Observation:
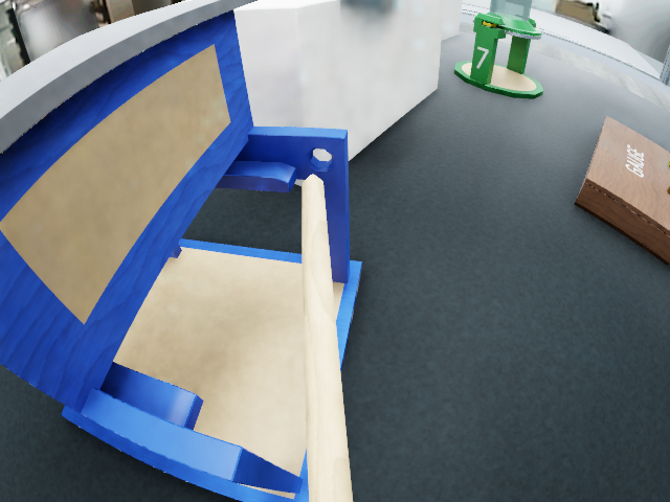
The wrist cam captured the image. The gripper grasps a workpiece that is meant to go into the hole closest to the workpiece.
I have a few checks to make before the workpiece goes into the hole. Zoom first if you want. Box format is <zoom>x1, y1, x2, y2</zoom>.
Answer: <zoom>260, 120, 380, 240</zoom>
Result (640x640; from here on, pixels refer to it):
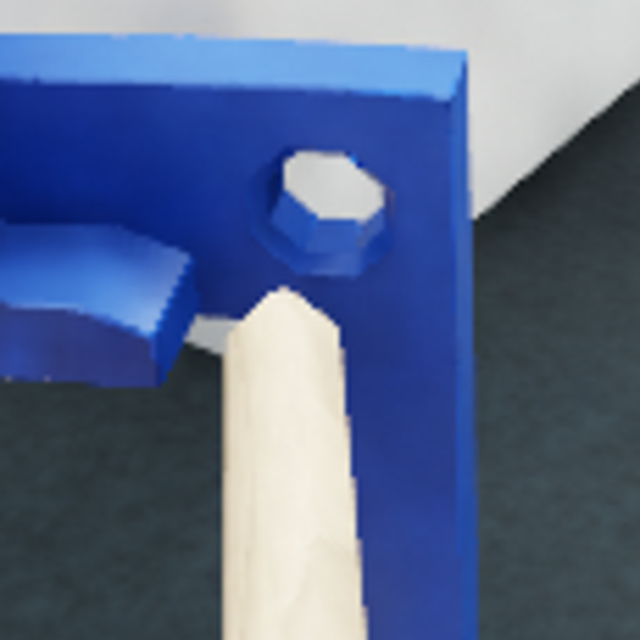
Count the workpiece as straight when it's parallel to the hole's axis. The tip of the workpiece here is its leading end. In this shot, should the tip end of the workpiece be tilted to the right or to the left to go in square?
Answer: It should be tilted to the right.
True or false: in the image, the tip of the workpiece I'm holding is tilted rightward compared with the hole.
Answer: False
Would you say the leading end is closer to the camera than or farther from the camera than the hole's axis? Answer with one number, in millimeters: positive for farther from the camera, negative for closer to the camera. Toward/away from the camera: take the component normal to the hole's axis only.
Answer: 0.3
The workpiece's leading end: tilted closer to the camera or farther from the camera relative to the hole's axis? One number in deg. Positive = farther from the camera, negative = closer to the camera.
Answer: 11
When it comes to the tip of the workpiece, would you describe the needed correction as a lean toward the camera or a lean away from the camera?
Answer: Toward
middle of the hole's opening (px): [320, 212]
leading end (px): [282, 308]
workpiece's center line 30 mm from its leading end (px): [292, 563]
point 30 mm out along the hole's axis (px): [220, 460]
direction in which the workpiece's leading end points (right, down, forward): [-0.07, -0.68, 0.73]
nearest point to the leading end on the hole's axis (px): [282, 306]
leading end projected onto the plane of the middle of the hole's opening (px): [320, 214]
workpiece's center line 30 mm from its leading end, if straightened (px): [168, 595]
